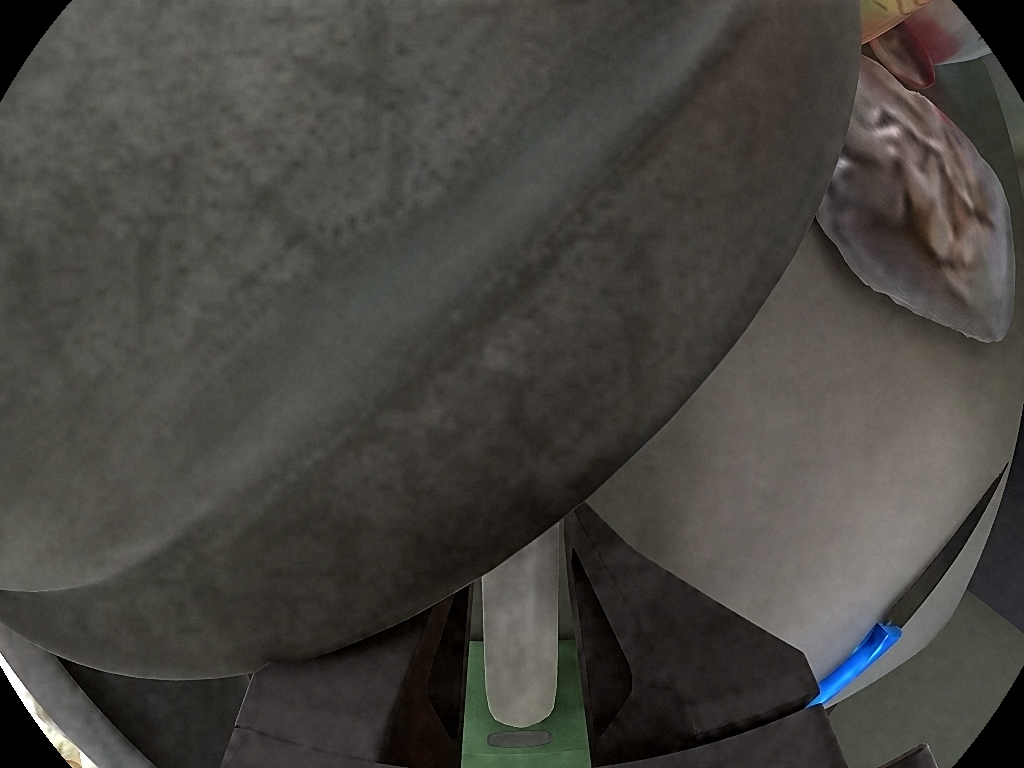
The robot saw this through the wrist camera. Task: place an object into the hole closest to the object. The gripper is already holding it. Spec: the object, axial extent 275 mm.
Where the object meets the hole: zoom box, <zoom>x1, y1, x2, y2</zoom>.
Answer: <zoom>410, 550, 620, 760</zoom>
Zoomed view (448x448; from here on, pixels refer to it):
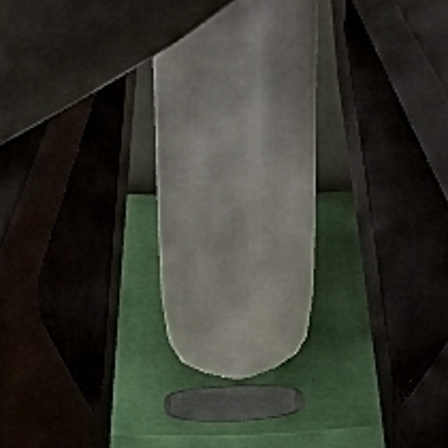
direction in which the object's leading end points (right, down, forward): [0.02, 0.98, 0.19]
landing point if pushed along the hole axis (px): (233, 404)
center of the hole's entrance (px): (234, 403)

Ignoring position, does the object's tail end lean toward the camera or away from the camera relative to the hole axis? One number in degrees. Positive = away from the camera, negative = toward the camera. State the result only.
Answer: -1
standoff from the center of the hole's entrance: 18.3 mm
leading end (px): (238, 362)
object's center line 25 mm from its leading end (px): (237, 294)
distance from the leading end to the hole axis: 0.3 mm
